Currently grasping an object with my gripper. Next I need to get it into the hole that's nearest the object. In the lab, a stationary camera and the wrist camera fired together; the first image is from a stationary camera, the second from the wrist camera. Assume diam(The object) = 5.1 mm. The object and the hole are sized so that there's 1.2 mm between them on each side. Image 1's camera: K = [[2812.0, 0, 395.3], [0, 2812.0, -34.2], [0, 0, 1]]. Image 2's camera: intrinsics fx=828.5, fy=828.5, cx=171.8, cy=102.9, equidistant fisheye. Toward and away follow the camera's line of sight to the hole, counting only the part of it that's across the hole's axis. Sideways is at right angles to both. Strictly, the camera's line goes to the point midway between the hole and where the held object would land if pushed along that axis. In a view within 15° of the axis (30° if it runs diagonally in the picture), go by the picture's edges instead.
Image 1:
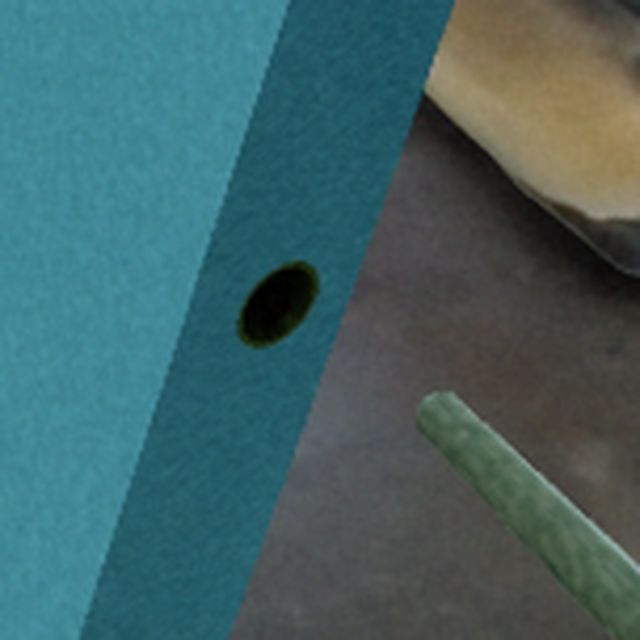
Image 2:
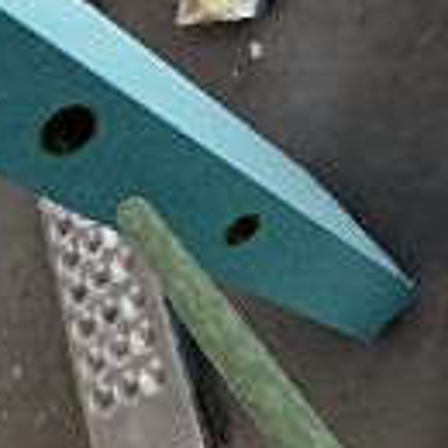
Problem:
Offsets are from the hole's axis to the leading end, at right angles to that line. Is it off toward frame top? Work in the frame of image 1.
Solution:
Yes
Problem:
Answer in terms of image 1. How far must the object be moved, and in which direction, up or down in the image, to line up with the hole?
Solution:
2.1 mm down
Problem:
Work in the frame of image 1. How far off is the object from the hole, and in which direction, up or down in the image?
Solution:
2.1 mm up
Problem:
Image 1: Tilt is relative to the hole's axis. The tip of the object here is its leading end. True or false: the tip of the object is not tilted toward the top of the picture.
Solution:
False
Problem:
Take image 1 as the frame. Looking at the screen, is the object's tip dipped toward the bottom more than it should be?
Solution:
No
